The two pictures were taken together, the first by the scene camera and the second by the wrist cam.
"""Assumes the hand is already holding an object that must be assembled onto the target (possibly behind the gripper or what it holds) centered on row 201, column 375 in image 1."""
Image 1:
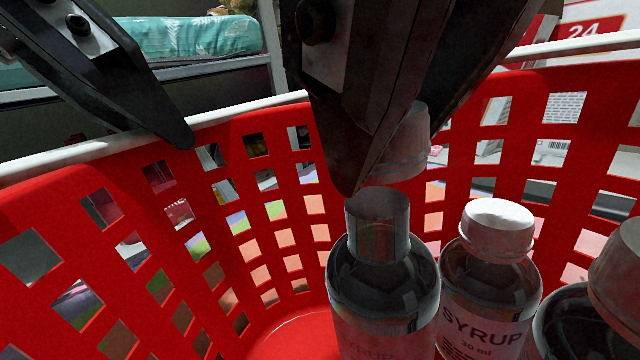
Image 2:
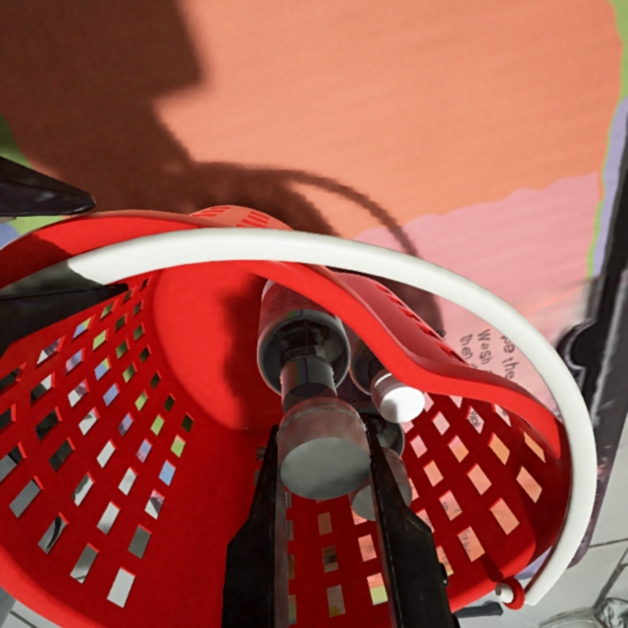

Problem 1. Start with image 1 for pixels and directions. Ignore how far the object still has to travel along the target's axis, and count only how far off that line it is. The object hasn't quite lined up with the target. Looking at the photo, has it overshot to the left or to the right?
It has overshot to the right.
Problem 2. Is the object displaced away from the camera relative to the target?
Yes
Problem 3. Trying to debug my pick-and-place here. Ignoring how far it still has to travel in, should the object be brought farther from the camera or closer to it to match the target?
Closer
